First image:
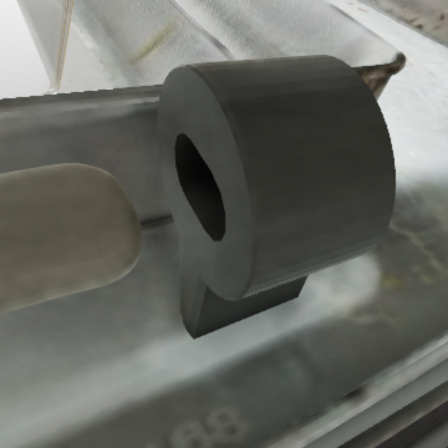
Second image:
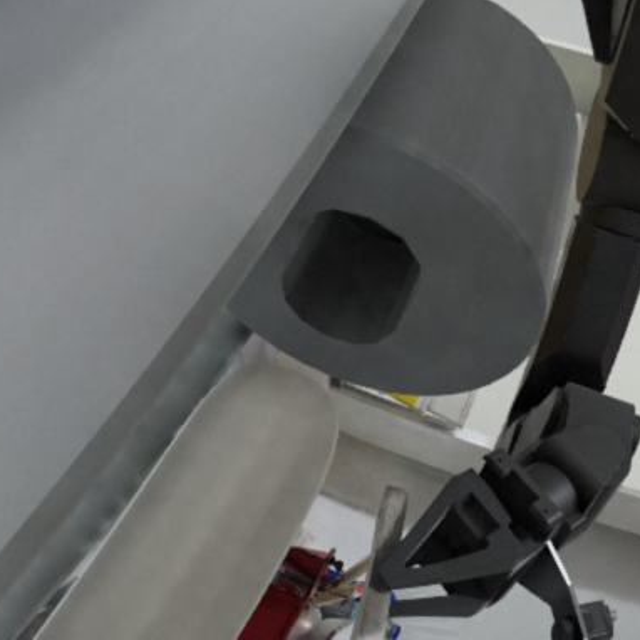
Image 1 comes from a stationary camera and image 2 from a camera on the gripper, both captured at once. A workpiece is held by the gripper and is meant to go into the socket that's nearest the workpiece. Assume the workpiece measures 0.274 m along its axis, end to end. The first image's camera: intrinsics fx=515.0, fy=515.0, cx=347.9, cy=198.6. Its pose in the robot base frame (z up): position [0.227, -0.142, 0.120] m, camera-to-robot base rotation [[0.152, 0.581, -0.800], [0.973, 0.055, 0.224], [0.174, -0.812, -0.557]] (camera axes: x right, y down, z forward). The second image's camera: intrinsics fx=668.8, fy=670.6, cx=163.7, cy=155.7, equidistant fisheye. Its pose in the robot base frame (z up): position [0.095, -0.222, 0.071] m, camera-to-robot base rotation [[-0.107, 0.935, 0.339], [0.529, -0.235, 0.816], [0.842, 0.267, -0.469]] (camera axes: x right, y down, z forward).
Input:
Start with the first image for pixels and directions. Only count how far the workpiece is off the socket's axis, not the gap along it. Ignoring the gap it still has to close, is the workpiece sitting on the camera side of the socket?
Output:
Yes
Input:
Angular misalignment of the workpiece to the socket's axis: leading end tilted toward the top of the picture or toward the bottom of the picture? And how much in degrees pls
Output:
up, 2°
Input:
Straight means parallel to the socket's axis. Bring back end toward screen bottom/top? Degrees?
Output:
Toward screen top, 2°
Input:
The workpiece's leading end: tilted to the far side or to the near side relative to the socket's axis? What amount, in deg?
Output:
far side, 1°
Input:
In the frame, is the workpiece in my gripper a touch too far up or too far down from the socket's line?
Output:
down
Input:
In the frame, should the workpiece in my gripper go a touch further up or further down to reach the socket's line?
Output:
up
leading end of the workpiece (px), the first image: (130, 211)
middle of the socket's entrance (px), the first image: (198, 186)
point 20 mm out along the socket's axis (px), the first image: (96, 208)
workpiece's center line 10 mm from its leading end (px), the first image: (73, 226)
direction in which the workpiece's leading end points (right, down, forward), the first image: [0.78, -0.25, 0.58]
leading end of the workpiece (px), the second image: (292, 390)
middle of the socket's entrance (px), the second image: (345, 284)
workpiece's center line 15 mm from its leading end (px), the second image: (228, 501)
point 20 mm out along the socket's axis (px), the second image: (274, 419)
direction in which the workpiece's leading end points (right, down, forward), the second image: [0.53, -0.66, 0.54]
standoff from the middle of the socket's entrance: 14.7 mm
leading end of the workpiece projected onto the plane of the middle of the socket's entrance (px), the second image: (341, 296)
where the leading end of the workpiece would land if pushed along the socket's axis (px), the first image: (203, 195)
